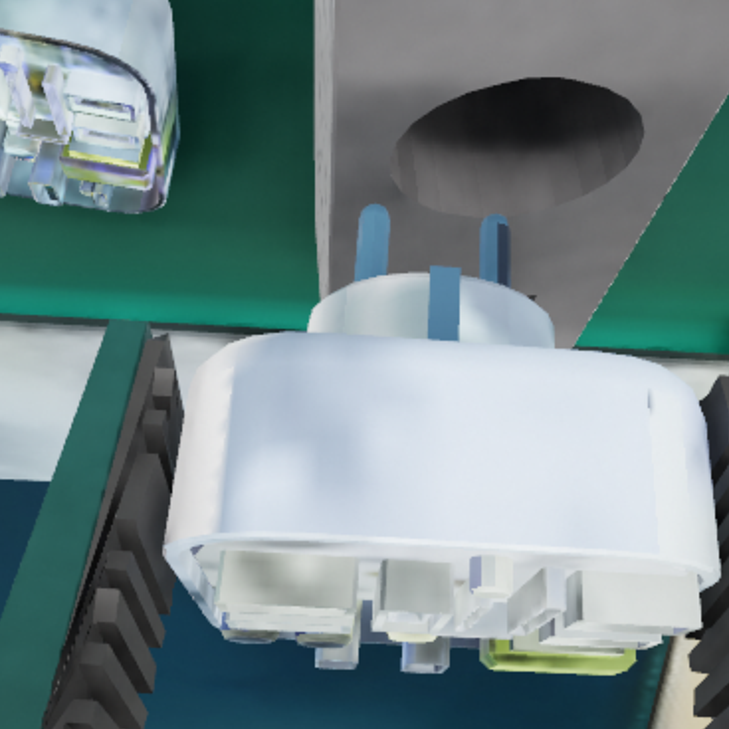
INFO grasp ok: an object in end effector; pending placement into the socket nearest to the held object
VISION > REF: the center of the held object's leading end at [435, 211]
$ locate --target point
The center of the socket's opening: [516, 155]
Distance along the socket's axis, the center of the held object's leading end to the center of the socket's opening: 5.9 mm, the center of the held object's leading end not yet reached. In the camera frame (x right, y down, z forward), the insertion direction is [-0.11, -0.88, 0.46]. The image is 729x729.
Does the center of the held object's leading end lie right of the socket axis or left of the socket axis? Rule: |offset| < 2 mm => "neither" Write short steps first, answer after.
Leading end at [435, 211], socket at [516, 155]
Gap along the axis ≈ 5.9 mm
Pushed straight in, it lands at [431, 179]
Its miss has a component of 87.9 px left
Scale that way ≈ 6.32 px/mm
Offset = 87.9 / 6.32 = 13.9 mm
Answer: left
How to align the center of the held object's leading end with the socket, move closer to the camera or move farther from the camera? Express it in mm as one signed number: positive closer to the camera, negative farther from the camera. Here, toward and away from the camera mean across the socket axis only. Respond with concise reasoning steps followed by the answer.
Leading end at [435, 211], socket at [516, 155]
Gap along the axis ≈ 5.9 mm
Pushed straight in, it lands at [431, 179]
Its miss has a component of 10.7 px farther from the camera
Scale that way ≈ 3.21 px/mm
Offset = 10.7 / 3.21 = 3.3 mm
Answer: 3.3
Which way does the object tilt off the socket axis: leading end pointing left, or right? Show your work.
Leading end at [435, 211]
50 mm back along its center line: [423, 537]
If it were straight, that would be at [478, 536]
The difference has a component of 53.9 px left
At about 7.46 px/mm, that's 53.9 / 7.46 = 7.2 mm
Its tail end leans asin(7.2 / 50) = 8° that way, so its leading end points right
Answer: right
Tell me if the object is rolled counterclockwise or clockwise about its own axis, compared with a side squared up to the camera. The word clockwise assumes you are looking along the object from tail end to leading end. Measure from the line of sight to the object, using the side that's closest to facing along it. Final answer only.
clockwise
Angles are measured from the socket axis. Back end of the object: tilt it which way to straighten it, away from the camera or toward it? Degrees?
Away from the camera, 2°
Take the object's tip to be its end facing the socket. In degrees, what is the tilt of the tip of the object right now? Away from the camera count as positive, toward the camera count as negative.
+2°
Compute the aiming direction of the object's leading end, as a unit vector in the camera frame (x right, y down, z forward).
[0.03, -0.87, 0.49]
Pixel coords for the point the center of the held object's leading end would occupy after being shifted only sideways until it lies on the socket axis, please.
[522, 187]
